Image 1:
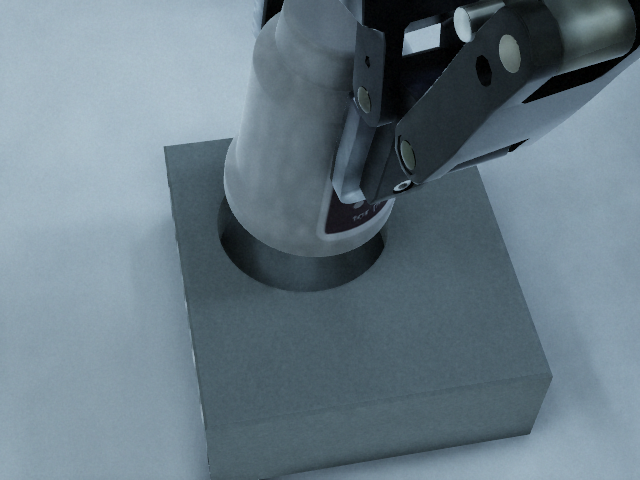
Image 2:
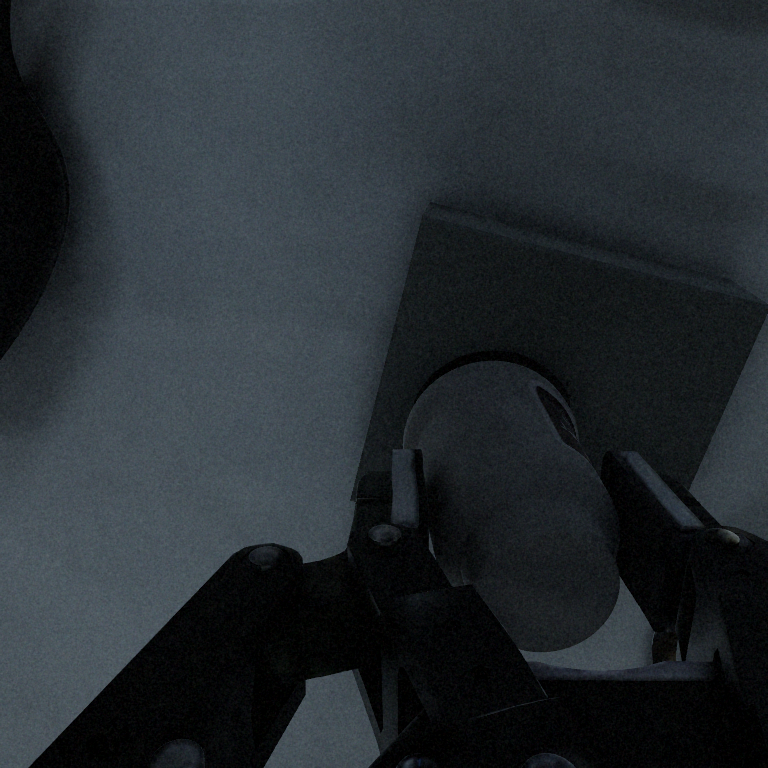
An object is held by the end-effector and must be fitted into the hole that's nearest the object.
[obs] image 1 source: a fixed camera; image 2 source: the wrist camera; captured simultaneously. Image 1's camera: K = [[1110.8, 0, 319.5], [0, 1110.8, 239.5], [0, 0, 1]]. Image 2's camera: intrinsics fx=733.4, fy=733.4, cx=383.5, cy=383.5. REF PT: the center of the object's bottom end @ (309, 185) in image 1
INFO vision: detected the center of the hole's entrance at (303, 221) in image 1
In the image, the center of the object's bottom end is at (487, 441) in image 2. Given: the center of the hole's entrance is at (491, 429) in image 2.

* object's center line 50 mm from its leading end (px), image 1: (333, 65)
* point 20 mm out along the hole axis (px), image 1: (304, 175)
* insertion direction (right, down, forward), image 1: [-0.03, 0.59, 0.80]
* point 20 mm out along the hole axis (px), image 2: (492, 460)
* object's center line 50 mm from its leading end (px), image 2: (521, 534)
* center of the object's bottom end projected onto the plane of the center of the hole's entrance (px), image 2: (487, 422)
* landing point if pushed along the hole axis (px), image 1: (308, 215)
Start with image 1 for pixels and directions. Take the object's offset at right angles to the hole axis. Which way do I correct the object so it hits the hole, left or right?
left
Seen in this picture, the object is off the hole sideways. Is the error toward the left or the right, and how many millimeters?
Toward the right, 1 mm
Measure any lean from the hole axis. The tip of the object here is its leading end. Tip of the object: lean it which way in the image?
Right
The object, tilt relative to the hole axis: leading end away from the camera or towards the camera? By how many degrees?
away, 5.4 deg
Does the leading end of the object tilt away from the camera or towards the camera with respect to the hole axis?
away
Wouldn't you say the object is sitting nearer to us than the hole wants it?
No
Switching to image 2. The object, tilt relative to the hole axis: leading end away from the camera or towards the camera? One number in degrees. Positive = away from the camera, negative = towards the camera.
1.9
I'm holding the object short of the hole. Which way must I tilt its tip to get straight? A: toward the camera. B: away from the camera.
A
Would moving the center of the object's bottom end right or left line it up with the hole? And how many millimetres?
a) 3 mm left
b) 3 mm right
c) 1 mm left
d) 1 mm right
d
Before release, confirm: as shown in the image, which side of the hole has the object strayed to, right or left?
Left
